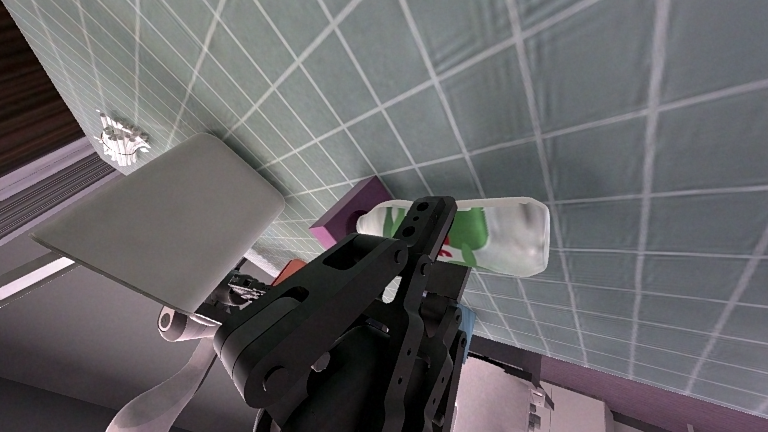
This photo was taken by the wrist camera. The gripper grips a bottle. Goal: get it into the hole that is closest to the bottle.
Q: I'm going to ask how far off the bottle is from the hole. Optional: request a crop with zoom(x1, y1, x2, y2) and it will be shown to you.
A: zoom(270, 130, 480, 340)
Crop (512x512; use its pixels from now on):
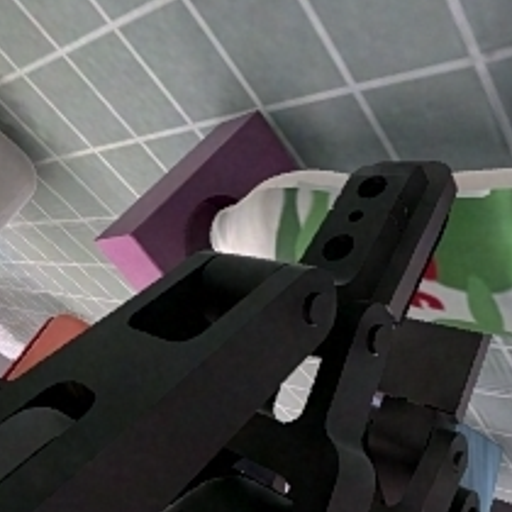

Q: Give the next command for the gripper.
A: Swing the bottle's tail end 7.8° toward the top of the picture and 6.6° to the near side, pivoting on its leading end. Move the bottle 2.9 mm toward the bottom of the picture. Then push it straight in.

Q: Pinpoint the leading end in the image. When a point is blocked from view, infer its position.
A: (228, 233)

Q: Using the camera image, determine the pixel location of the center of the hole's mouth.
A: (225, 242)

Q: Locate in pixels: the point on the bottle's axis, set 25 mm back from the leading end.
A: (289, 237)

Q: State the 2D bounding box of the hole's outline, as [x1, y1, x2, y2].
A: [184, 194, 261, 291]

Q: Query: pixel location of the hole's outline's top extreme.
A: (219, 194)

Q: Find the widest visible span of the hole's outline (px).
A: 97

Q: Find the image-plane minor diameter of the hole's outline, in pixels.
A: 77

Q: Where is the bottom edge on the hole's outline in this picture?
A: (230, 291)

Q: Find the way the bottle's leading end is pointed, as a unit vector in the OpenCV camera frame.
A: [-0.77, -0.02, 0.64]

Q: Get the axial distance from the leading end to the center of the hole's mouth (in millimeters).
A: 1.7

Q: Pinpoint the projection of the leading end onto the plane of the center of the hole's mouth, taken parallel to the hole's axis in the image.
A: (225, 233)

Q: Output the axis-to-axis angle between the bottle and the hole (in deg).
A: 10.2
